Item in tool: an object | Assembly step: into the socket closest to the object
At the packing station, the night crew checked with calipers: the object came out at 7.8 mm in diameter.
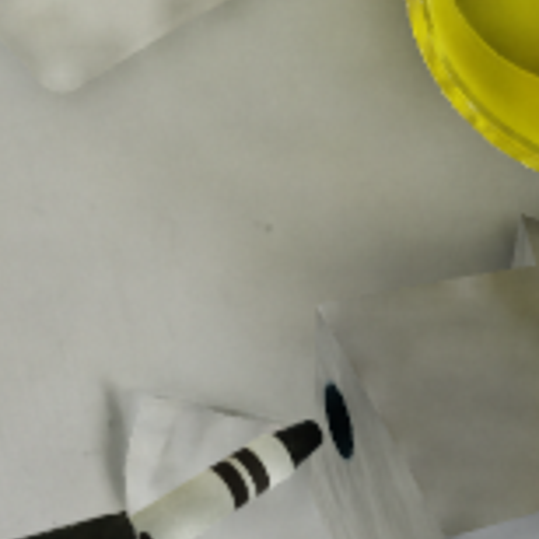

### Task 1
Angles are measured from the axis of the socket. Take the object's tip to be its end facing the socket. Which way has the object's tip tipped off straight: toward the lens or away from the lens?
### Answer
Away from the lens, by 16°.
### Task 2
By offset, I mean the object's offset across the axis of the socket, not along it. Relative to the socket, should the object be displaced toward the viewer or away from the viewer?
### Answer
Toward the viewer
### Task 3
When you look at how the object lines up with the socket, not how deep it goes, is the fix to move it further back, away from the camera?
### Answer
No
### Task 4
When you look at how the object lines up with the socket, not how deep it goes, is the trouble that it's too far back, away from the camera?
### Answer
Yes
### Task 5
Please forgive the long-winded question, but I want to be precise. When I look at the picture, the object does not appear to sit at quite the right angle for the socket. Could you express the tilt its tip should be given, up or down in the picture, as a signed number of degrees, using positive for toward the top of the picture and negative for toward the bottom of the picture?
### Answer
-16°
